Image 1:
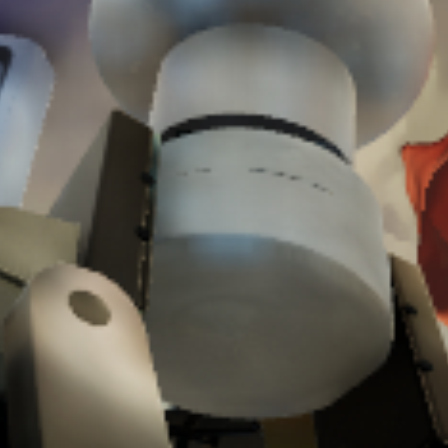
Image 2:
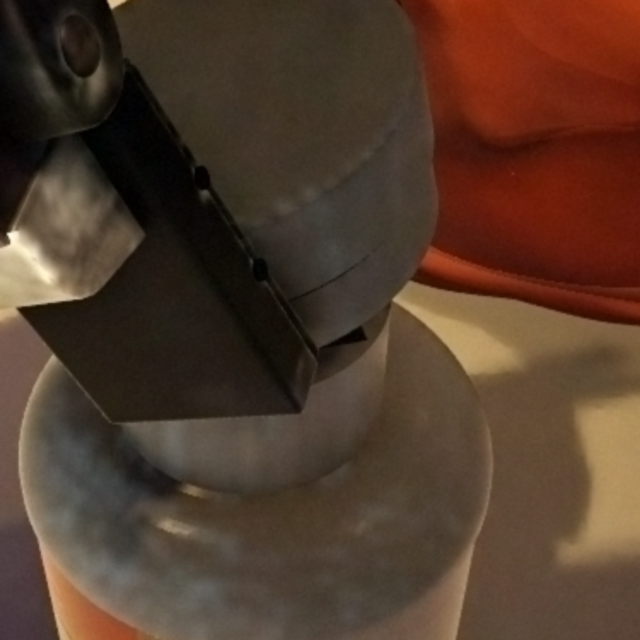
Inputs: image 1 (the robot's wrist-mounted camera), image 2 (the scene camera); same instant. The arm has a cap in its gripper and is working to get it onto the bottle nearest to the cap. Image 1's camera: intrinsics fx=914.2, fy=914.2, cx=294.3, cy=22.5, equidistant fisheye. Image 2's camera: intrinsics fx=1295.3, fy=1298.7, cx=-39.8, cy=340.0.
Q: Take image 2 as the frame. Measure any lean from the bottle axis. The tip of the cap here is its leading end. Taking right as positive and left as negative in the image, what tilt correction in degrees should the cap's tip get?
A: -12°
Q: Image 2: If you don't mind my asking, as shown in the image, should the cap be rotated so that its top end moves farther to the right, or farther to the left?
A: Its top end should move 12° farther to the right.
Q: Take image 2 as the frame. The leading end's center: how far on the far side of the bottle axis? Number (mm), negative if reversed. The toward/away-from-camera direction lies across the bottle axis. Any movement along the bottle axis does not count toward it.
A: +0.8
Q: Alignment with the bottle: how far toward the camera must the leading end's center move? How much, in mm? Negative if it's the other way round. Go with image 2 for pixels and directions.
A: +0.8
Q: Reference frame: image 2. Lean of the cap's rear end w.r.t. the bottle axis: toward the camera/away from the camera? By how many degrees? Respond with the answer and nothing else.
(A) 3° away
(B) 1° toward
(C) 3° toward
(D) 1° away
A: C
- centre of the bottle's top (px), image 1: [247, 180]
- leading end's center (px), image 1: [246, 232]
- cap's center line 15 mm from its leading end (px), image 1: [238, 315]
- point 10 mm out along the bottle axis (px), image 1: [241, 238]
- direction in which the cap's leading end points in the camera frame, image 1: [0.03, -0.55, 0.84]
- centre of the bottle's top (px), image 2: [242, 289]
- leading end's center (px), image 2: [245, 226]
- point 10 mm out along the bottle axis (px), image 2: [241, 220]
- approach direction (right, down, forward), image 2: [0.17, 0.68, 0.71]
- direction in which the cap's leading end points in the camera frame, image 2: [0.37, 0.63, 0.68]
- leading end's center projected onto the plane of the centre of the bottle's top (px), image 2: [246, 283]
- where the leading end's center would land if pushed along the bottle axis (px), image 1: [251, 182]
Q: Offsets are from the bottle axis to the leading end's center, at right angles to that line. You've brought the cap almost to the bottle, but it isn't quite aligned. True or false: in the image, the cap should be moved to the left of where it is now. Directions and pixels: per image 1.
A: True
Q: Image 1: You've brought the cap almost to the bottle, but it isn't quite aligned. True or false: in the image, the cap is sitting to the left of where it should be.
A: False
